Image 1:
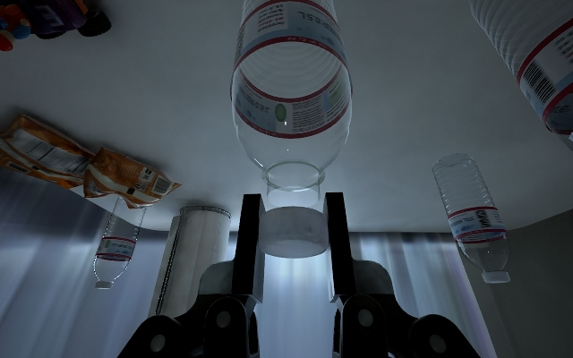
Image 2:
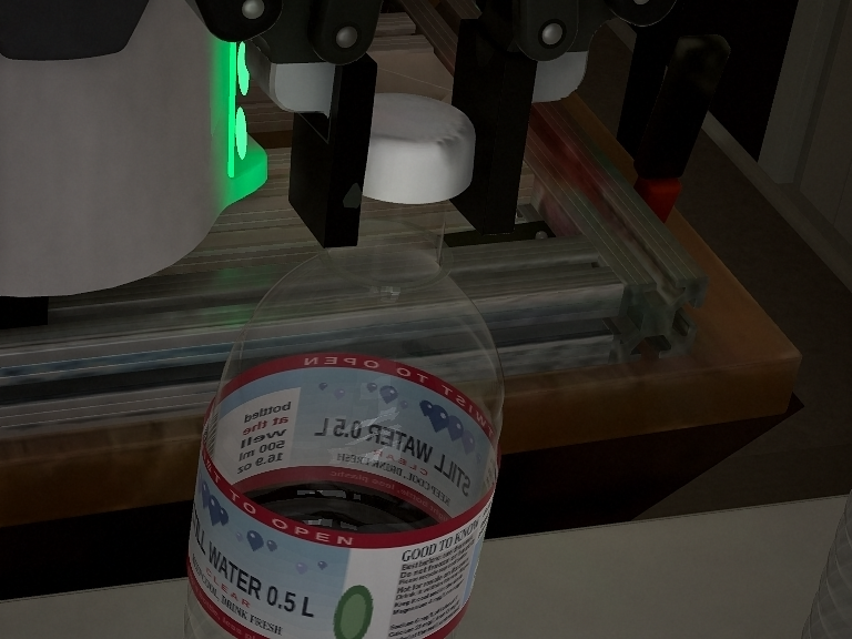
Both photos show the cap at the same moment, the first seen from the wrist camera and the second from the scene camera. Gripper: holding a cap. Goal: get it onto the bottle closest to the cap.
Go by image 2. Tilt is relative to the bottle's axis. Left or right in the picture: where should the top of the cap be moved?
Right
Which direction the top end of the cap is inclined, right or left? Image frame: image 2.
It is inclined to the left.
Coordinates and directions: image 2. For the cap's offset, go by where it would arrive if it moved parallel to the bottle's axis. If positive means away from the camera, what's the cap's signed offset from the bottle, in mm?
-1.9 mm
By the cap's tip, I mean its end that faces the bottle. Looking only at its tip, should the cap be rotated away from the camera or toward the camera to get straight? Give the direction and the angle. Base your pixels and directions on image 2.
Away from the camera, 3.7°
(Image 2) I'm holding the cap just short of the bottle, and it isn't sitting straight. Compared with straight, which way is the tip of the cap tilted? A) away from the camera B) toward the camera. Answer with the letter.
B
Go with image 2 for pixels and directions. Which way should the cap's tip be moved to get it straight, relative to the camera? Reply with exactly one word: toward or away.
away
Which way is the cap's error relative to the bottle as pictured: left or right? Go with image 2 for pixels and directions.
Right
